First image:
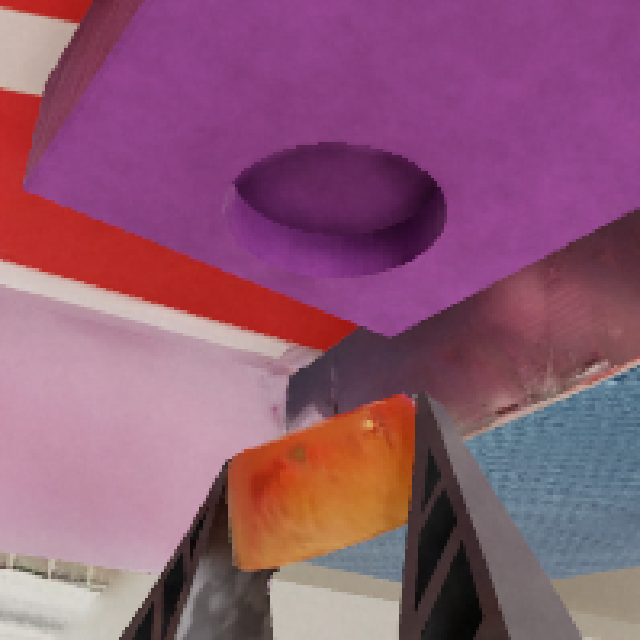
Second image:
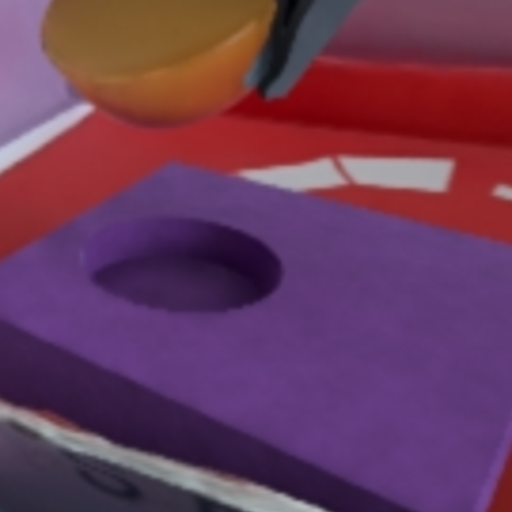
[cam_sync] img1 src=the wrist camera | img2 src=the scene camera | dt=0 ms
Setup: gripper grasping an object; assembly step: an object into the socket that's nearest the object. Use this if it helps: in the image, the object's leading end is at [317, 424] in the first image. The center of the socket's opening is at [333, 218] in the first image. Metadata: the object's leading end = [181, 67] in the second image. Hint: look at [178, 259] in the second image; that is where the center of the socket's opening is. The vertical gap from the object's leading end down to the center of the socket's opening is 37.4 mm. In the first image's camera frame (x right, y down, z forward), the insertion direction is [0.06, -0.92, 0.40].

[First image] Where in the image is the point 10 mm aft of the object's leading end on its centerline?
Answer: [338, 483]

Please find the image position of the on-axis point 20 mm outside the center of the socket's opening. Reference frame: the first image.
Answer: [329, 319]

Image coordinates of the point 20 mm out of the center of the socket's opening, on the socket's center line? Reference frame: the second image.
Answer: [189, 164]

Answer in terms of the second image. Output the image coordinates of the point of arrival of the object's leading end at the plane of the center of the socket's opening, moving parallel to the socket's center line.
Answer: [161, 255]

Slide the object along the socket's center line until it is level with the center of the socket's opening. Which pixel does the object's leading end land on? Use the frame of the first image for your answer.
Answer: [325, 228]

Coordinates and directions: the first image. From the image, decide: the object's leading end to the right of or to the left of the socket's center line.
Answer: Left

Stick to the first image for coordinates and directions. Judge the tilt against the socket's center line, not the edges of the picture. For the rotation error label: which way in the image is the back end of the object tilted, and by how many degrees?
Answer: Right, 22°

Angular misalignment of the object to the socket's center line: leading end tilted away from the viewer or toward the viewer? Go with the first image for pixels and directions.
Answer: Toward

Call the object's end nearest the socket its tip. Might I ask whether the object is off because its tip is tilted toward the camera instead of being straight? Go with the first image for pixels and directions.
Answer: Yes

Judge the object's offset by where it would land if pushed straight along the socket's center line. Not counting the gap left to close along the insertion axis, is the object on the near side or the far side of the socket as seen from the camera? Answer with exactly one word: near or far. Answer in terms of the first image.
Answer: far

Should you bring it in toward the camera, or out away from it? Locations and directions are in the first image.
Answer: In toward the camera

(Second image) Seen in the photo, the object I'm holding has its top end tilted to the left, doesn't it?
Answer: Yes

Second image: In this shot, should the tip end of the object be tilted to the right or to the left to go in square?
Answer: It should be tilted to the left.
